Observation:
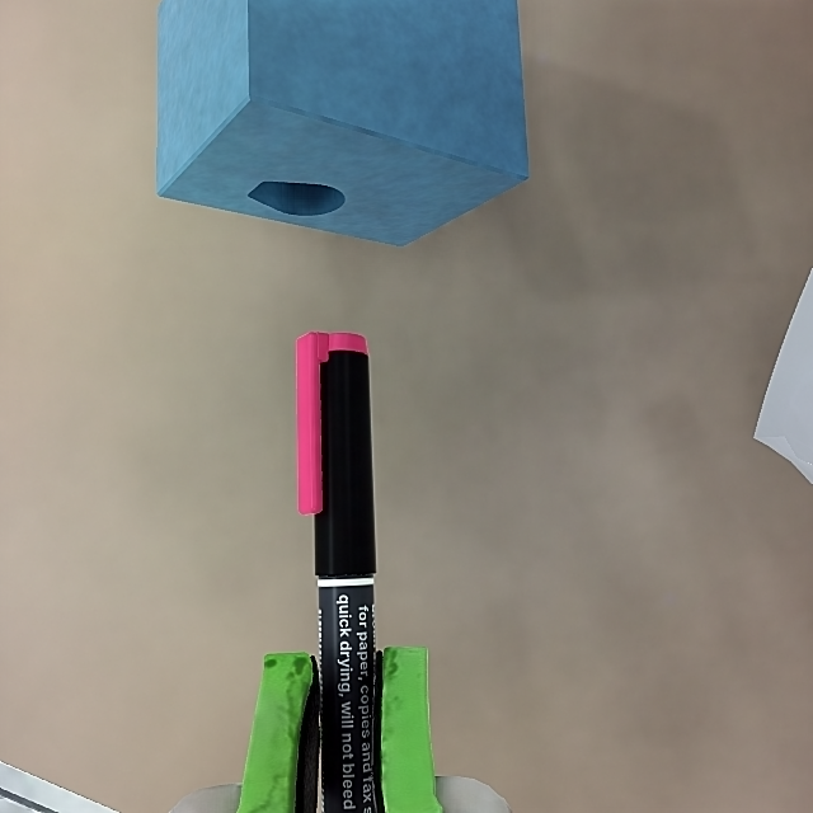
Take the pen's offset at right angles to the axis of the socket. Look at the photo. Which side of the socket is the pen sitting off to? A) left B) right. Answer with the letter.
B

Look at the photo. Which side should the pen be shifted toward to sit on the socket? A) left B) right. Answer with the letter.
A

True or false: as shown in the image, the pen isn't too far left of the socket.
True
